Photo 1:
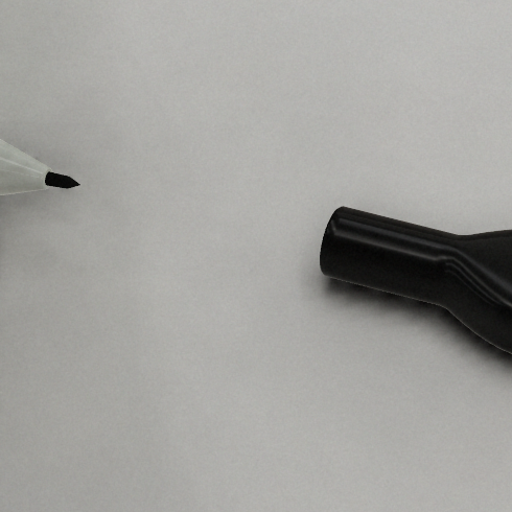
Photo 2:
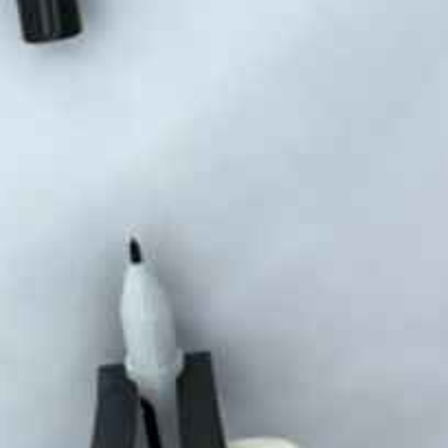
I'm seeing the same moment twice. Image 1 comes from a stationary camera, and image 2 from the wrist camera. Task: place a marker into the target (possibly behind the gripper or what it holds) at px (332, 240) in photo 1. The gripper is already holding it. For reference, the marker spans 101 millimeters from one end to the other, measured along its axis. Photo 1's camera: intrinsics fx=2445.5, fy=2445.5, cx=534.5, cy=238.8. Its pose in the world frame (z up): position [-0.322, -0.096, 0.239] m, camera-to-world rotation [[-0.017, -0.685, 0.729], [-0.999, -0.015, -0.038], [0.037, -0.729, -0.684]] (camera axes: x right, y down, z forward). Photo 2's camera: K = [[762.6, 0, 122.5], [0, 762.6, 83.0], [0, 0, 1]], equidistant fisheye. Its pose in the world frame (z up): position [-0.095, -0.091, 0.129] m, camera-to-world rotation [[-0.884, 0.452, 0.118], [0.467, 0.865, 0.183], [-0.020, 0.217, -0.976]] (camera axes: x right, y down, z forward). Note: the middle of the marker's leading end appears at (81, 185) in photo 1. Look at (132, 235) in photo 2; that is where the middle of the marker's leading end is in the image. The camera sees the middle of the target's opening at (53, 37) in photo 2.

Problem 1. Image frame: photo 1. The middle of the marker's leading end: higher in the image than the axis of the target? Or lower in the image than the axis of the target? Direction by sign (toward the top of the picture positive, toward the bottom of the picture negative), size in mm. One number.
-1.0

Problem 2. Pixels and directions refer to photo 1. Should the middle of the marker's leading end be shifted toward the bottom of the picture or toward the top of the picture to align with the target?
Up

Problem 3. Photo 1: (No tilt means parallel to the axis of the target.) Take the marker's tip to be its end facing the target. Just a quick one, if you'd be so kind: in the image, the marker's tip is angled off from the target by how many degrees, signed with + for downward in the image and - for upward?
-2.8°

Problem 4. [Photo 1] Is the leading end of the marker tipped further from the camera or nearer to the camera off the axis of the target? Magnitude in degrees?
2.5° nearer

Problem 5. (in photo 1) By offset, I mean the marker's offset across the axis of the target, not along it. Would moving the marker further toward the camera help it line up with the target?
No

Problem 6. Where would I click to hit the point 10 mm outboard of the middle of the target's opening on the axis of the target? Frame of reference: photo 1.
(265, 223)

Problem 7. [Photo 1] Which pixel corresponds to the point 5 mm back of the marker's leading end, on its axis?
(48, 178)

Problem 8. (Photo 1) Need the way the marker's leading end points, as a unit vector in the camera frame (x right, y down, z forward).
[0.95, 0.18, -0.25]

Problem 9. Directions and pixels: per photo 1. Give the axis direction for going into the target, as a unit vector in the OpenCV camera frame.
[0.95, 0.23, -0.21]

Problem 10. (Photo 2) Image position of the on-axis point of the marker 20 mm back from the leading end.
(149, 332)

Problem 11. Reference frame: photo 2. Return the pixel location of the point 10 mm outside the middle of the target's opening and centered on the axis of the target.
(63, 95)

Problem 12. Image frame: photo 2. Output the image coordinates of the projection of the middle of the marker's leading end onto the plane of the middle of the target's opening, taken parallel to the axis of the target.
(99, 36)

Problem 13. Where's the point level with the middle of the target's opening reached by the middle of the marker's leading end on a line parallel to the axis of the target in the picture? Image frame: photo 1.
(309, 242)
